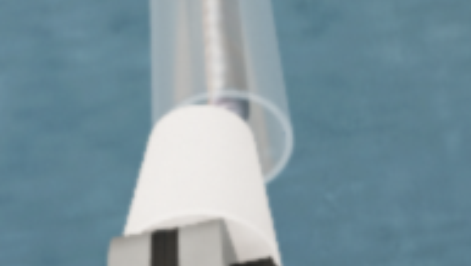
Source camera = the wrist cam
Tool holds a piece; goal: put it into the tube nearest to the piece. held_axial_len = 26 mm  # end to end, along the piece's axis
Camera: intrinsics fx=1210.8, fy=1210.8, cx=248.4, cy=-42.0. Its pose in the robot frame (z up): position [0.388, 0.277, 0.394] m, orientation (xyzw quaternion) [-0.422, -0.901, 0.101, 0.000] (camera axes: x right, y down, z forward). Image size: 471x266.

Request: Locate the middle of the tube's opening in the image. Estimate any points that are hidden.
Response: (223, 146)
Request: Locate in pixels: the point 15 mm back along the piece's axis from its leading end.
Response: (200, 215)
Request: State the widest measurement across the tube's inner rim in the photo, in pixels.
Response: 123 px
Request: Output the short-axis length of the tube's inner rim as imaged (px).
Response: 94 px
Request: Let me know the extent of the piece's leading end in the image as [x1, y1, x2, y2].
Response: [148, 101, 255, 184]
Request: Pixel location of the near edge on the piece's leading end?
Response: (197, 101)
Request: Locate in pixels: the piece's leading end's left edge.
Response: (148, 146)
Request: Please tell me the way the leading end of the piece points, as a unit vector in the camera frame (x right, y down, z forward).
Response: [-0.02, -0.51, 0.86]
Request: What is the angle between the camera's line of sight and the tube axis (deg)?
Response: 42°
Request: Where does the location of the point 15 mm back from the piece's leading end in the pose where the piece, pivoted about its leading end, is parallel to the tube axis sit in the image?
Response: (207, 218)
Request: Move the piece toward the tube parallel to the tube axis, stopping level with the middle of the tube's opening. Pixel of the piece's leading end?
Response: (200, 125)
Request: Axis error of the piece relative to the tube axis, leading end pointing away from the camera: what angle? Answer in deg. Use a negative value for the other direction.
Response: 2
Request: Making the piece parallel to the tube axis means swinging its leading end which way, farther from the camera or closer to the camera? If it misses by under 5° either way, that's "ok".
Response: ok
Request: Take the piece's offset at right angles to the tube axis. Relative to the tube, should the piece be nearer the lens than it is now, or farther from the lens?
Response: Farther
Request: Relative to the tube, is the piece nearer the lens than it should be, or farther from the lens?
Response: Nearer
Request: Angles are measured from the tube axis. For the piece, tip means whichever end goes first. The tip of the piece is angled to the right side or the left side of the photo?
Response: It is angled to the right side.
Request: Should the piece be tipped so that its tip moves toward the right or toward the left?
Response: Its tip should move toward the left.
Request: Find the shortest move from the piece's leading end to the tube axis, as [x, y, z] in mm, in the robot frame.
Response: [0.4, 4.3, -3.6]
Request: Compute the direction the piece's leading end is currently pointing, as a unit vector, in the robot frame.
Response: [-0.45, -0.49, -0.75]
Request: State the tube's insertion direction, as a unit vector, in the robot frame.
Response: [-0.43, -0.55, -0.72]
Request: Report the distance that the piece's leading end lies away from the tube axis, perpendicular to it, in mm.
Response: 6 mm
